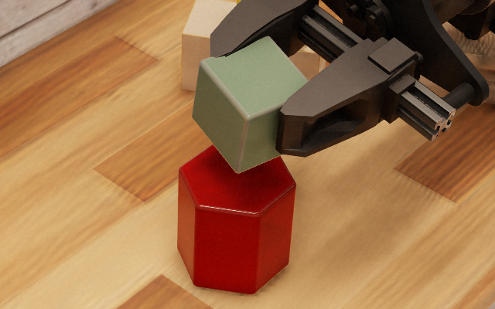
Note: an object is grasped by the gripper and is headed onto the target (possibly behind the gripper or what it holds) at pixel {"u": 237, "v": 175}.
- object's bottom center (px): [247, 132]
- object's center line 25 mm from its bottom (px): [258, 82]
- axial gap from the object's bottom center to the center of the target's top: 18.2 mm
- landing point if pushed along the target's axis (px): [245, 171]
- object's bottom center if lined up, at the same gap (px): [239, 136]

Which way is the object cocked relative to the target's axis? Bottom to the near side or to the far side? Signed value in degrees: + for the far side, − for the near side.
+9

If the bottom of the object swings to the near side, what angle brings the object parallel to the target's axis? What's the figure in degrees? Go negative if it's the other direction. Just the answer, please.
+9

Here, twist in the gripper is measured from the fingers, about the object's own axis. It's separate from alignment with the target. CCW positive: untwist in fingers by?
+10°

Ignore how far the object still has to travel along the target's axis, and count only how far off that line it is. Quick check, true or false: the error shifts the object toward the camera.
False

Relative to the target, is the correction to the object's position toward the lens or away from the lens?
Toward the lens

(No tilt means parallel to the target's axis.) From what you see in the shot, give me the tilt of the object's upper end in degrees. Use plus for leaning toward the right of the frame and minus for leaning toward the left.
6°

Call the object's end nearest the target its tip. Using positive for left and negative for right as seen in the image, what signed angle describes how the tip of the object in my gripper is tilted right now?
6°
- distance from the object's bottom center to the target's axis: 3.5 mm
